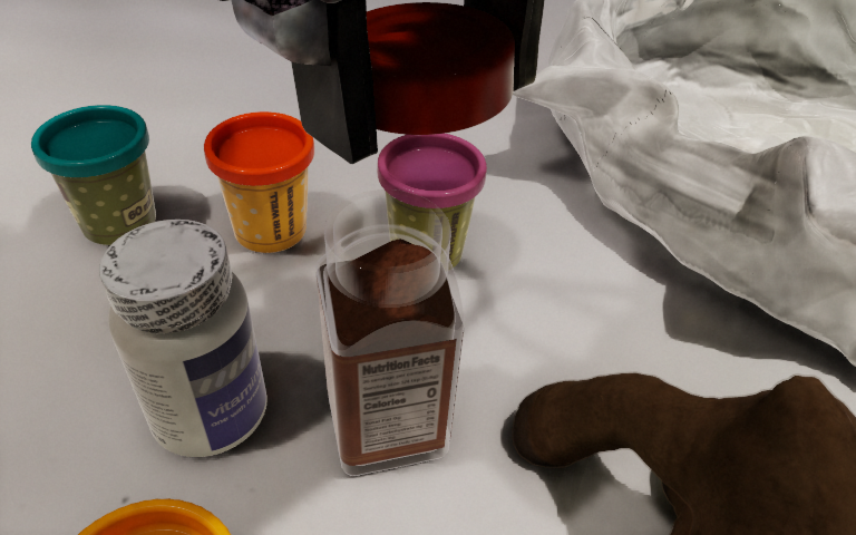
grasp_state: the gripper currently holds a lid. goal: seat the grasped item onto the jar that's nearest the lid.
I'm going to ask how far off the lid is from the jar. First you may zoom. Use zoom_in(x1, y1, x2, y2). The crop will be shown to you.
zoom_in(200, 0, 610, 410)
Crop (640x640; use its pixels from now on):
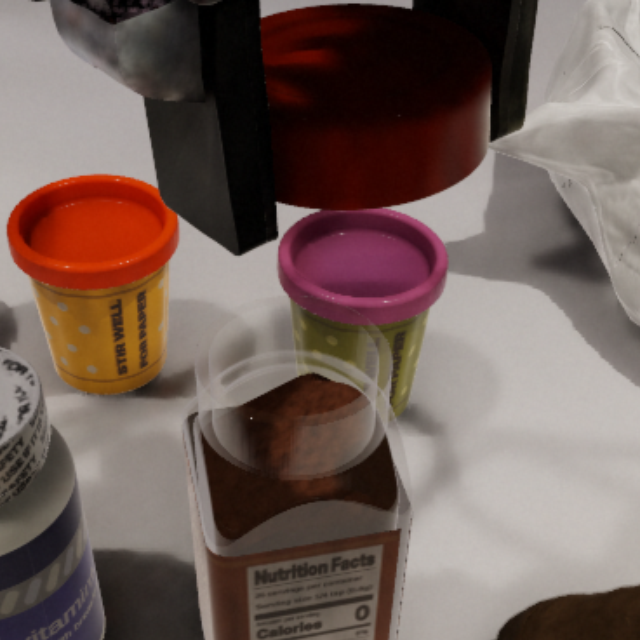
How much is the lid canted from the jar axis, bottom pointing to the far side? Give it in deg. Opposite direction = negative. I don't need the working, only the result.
-3
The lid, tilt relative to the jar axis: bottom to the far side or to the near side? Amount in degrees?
3° to the near side
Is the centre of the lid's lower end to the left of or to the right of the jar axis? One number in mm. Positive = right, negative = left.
8.6
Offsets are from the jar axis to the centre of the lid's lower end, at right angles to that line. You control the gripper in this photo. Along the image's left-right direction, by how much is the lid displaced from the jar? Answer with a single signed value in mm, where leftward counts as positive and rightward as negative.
-8.6 mm
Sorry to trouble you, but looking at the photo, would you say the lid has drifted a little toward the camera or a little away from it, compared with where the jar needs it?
toward
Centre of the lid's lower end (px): [349, 139]
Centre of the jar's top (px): [294, 355]
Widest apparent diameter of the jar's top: 199 px
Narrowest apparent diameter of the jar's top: 130 px
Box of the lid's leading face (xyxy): [210, 80, 488, 211]
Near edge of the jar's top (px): [290, 425]
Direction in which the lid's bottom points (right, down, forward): [0.02, 0.75, 0.66]
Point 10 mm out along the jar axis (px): [294, 314]
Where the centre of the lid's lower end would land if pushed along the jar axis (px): [338, 367]
